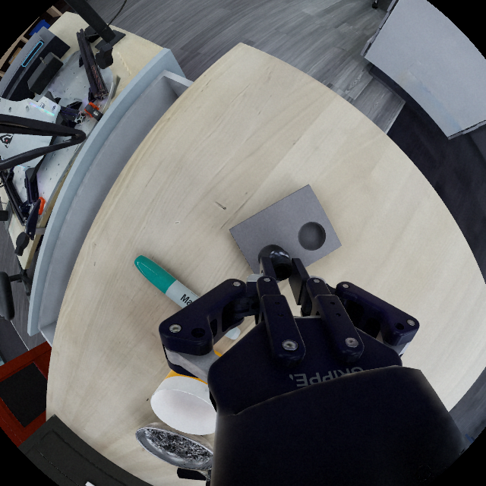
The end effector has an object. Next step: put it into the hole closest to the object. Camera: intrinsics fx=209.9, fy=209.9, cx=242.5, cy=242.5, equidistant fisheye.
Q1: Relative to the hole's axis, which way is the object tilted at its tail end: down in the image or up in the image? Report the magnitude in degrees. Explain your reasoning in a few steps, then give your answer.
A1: Leading end at (278, 259)
10 mm back along its center line: (279, 266)
If it were straight, that would be at (279, 261)
The difference has a component of 5.6 px down in the image
At about 1.21 px/mm, that's 5.6 / 1.21 = 4.6 mm
Its tail end leans asin(4.6 / 10) = 27° that way, so its leading end points up in the image
Final answer: down, 27°

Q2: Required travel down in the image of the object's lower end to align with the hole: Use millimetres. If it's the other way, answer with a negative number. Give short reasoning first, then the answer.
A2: Leading end at (278, 259), hole at (272, 259)
Gap along the axis ≈ 7.9 mm
Pushed straight in, it lands at (277, 258)
Its miss has a component of 1.0 px up in the image
Scale that way ≈ 1.11 px/mm
Offset = 1.0 / 1.11 = 0.9 mm
Final answer: +0.9

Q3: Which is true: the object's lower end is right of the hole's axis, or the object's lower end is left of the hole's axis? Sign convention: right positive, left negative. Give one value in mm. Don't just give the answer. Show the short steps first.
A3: Leading end at (278, 259), hole at (272, 259)
Gap along the axis ≈ 7.9 mm
Pushed straight in, it lands at (277, 258)
Its miss has a component of 5.7 px right
Scale that way ≈ 1.12 px/mm
Offset = 5.7 / 1.12 = 5.1 mm
Final answer: +5.1
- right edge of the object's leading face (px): (290, 259)
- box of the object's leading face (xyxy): [266, 249, 290, 268]
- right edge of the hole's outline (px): (286, 259)
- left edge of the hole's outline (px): (257, 258)
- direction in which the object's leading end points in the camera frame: [0.03, -0.53, 0.85]
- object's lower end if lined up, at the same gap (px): (272, 260)
